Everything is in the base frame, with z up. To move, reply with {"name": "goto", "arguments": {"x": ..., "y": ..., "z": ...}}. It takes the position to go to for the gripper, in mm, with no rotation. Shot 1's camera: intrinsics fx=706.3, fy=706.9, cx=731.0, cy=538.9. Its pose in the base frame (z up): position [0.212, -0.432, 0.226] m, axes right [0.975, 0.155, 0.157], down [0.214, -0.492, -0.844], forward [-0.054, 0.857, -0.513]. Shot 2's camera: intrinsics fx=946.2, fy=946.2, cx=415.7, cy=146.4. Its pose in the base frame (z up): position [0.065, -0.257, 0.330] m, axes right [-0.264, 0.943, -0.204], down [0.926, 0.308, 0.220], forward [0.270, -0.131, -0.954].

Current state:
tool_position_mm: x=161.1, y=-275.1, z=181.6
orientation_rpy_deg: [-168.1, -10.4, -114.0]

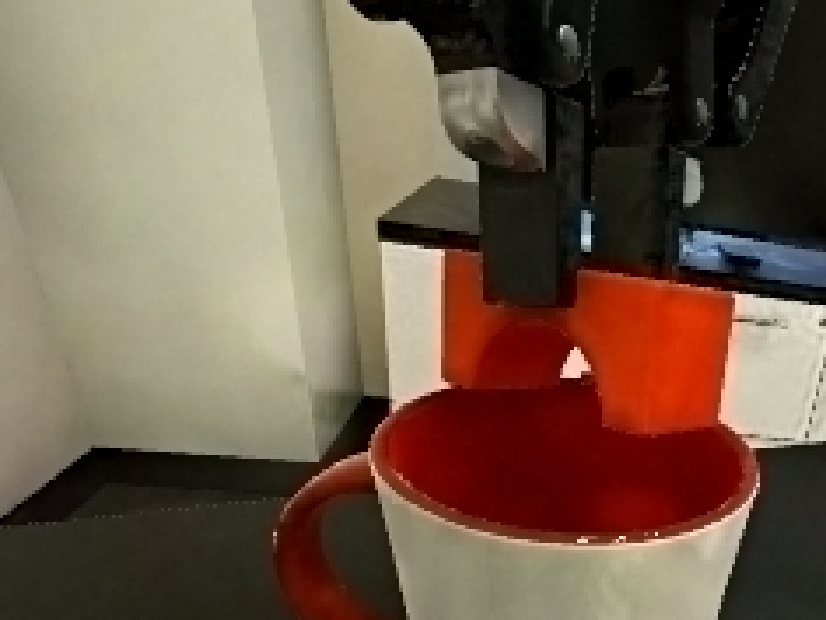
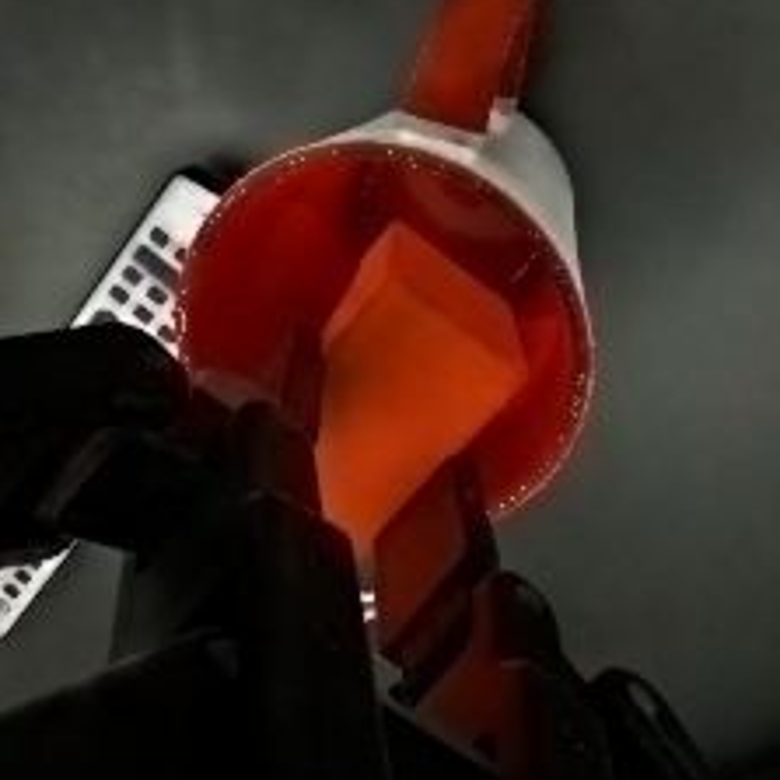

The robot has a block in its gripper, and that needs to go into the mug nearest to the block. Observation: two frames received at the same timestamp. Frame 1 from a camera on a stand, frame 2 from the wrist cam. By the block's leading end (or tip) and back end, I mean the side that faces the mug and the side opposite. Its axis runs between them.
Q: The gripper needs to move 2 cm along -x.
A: {"name": "goto", "arguments": {"x": 141.1, "y": -275.1, "z": 181.6}}
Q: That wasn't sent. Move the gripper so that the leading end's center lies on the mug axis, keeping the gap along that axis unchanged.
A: {"name": "goto", "arguments": {"x": 161.1, "y": -274.6, "z": 181.6}}
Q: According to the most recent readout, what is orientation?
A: [-168.1, -10.4, -114.0]
